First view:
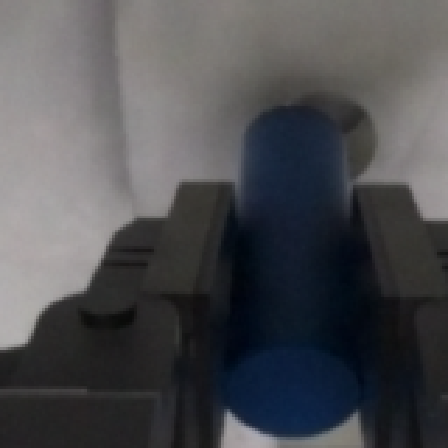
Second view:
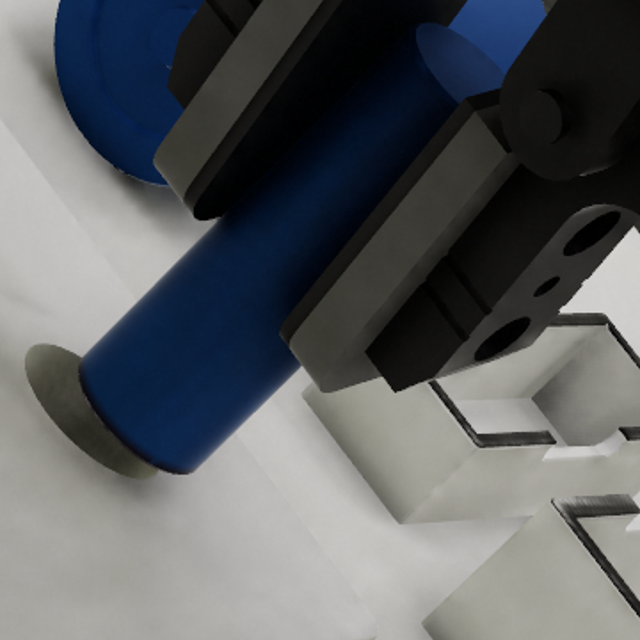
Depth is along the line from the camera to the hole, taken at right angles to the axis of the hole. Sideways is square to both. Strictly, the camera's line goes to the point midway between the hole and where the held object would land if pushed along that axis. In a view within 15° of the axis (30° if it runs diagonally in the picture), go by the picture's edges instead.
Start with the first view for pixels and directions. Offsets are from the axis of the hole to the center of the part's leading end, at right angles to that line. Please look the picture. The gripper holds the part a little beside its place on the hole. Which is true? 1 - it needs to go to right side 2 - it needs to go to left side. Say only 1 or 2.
1
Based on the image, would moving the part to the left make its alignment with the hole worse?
Yes
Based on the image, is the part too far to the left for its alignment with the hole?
Yes
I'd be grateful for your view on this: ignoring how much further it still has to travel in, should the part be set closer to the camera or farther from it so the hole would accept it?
farther
